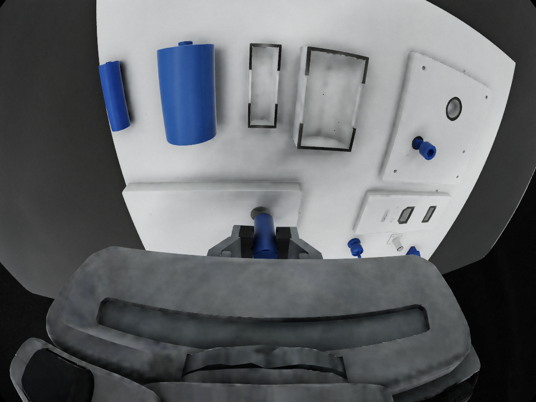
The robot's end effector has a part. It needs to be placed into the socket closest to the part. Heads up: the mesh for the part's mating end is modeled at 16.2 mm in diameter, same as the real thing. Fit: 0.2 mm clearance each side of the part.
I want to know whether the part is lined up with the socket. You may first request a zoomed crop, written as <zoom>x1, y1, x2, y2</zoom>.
<zoom>210, 170, 330, 290</zoom>
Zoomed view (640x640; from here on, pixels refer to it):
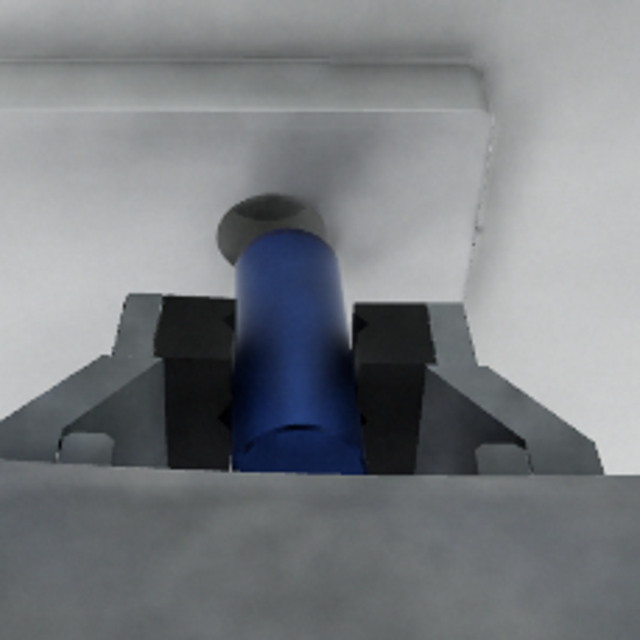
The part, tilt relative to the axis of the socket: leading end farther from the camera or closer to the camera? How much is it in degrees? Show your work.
If it were straight, the part would be seen about 43° from end-on
It's seen about 30° from end-on
Its tail end leans 43 - 30 = 13° closer to the camera, so its leading end points farther from the camera
Answer: 13° farther
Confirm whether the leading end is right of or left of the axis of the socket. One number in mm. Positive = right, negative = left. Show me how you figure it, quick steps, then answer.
Leading end at [287, 272], socket at [271, 237]
Gap along the axis ≈ 4.0 mm
Pushed straight in, it lands at [286, 255]
Its miss has a component of 13.2 px right
Scale that way ≈ 6.46 px/mm
Offset = 13.2 / 6.46 = 2.0 mm
Answer: 2.0
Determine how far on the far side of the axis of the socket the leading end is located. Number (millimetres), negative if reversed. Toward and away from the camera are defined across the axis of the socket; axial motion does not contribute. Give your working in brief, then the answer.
Leading end at [287, 272], socket at [271, 237]
Gap along the axis ≈ 4.0 mm
Pushed straight in, it lands at [286, 255]
Its miss has a component of 19.3 px farther from the camera
Scale that way ≈ 4.82 px/mm
Offset = 19.3 / 4.82 = 4.0 mm
Answer: 4.0
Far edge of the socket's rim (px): [274, 277]
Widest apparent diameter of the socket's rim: 108 px
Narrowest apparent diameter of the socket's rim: 82 px
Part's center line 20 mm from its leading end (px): [291, 344]
